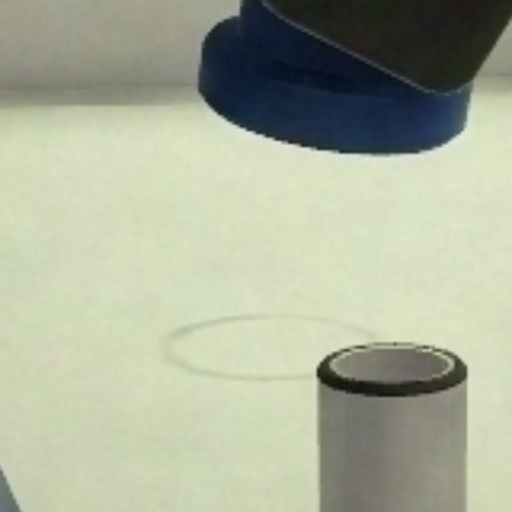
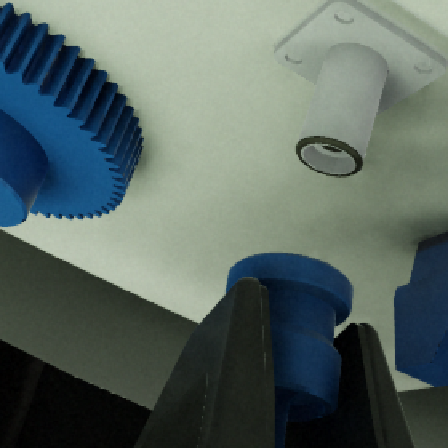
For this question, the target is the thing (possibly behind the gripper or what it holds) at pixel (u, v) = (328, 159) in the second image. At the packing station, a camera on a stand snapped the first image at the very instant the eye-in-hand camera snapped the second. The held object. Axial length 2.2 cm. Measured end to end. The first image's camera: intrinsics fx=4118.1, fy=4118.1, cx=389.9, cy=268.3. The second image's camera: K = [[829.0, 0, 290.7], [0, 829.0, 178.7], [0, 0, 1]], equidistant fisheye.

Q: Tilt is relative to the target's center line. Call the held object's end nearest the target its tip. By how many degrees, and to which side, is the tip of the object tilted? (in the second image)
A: 8° to the left

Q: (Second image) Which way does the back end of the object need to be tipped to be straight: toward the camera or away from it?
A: The back end needs to be tipped away from the camera.

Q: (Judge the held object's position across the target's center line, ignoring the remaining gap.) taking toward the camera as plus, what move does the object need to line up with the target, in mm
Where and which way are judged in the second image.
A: +3.8 mm
